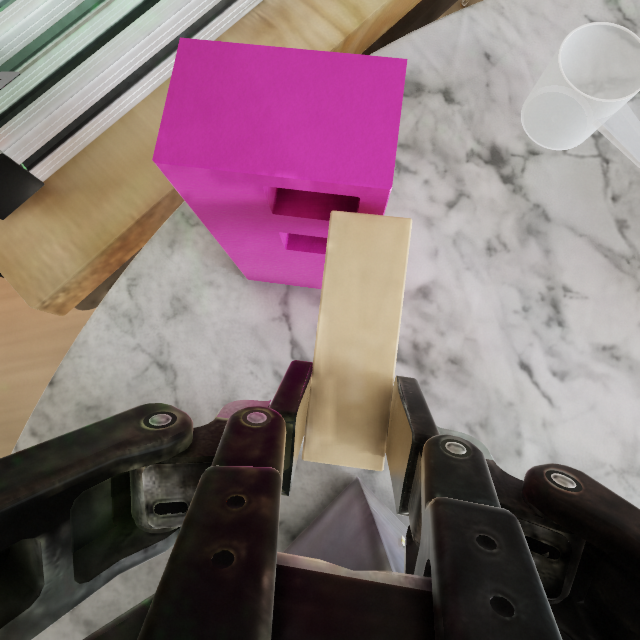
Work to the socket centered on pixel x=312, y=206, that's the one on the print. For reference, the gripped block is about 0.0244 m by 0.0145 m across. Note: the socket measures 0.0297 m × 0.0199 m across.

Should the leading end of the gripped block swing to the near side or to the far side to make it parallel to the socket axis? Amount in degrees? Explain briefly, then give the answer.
If it were straight, the gripped block would be seen about 66° from end-on
It's seen about 75° from end-on
Its back end leans 75 - 66 = 9° to the far side, so its leading end points to the near side
Final answer: far side, 9°
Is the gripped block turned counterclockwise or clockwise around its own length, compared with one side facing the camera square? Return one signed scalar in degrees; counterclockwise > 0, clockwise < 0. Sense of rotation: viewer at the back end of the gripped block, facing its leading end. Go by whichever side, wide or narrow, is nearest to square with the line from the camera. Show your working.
Across its leading end, its midline runs from (331, 216) to (409, 224)
Square to the camera, that would run from (331, 216) to (409, 223)
So it's rolled about 2° clockwise
Final answer: -2
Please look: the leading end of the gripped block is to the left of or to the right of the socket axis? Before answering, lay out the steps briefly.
Leading end at (370, 220), socket at (312, 206)
Gap along the axis ≈ 3.5 mm
Pushed straight in, it lands at (371, 209)
Its miss has a component of 58.5 px right
Scale that way ≈ 3.13 px/mm
Offset = 58.5 / 3.13 = 18.7 mm
Final answer: right
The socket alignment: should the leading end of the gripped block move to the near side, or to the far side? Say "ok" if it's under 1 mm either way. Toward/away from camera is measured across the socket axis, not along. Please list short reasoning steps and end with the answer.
Leading end at (370, 220), socket at (312, 206)
Gap along the axis ≈ 3.5 mm
Pushed straight in, it lands at (371, 209)
Its miss has a component of 4.6 px to the near side
Scale that way ≈ 1.39 px/mm
Offset = 4.6 / 1.39 = 3.3 mm
Final answer: far side
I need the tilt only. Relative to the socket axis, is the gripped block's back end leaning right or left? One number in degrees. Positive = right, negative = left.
1
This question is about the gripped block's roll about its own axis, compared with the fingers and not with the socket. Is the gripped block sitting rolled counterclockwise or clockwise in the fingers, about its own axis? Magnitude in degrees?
counterclockwise, 1°
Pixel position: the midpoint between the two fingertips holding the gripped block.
(349, 396)
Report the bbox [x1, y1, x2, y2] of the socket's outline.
[262, 185, 360, 224]
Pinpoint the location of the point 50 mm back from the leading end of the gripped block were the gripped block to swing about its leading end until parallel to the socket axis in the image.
(349, 379)
